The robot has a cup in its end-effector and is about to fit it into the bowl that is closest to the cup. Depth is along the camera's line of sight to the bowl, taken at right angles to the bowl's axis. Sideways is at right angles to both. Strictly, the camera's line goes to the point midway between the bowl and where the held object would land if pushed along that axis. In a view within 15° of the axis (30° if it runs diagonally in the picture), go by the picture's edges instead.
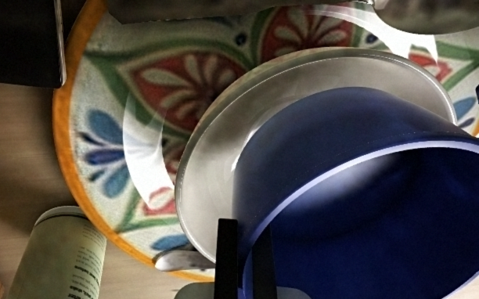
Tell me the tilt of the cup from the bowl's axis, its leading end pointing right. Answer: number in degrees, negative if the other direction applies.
1
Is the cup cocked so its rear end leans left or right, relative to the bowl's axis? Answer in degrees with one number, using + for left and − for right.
1
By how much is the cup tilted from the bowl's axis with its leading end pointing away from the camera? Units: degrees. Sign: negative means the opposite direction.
0
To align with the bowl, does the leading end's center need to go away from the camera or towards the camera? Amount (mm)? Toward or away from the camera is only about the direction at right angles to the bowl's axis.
9 mm away
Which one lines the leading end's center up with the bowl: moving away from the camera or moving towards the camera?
away
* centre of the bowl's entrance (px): [317, 190]
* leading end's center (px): [327, 174]
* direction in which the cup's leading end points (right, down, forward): [-0.14, -0.59, 0.80]
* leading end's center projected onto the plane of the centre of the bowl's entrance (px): [325, 171]
